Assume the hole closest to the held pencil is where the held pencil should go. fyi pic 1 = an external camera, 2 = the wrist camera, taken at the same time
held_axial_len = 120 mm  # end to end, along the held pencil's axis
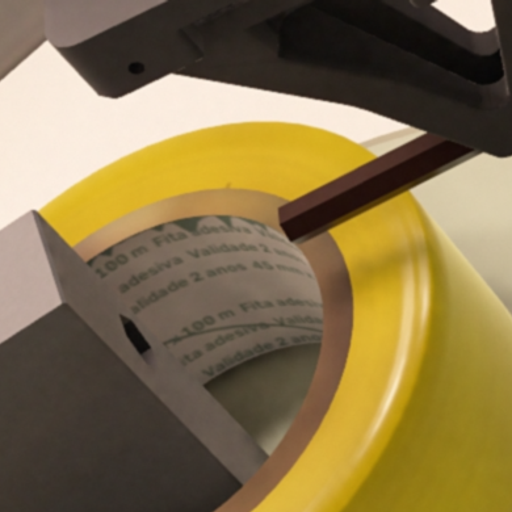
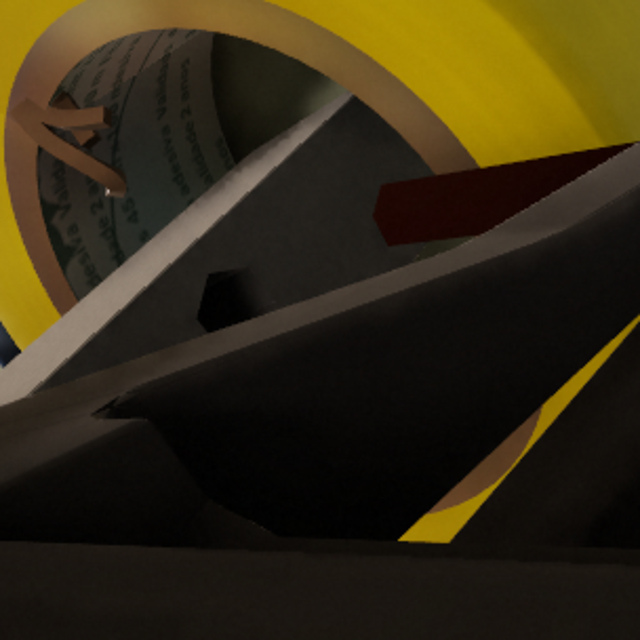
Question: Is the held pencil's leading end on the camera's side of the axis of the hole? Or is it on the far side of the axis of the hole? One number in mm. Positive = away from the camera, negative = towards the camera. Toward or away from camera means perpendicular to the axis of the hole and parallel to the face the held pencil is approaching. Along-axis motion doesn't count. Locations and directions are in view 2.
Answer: -2.4
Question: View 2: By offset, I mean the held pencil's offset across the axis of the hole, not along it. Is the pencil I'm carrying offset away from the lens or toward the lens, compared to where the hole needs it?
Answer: It's offset toward the lens.
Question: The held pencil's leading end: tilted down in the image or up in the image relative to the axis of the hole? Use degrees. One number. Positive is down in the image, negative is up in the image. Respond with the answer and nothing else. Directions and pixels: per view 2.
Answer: -14
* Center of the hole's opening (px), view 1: (139, 341)
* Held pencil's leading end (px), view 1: (288, 226)
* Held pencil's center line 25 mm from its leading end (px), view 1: (409, 165)
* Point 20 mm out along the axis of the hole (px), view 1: (233, 281)
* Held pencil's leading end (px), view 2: (395, 214)
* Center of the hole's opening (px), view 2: (237, 310)
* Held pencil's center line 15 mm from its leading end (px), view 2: (507, 197)
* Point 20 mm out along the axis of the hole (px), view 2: (337, 260)
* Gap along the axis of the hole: 33.5 mm
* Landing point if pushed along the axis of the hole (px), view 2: (217, 305)
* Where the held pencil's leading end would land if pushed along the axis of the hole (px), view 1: (130, 327)
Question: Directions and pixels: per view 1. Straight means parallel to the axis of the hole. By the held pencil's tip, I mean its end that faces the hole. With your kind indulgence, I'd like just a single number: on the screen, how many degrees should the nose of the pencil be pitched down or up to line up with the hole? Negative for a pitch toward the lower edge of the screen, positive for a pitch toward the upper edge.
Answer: -5°
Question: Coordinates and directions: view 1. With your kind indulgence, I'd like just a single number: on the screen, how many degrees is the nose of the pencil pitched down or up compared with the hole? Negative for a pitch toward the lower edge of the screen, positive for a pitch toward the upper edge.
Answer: +5°
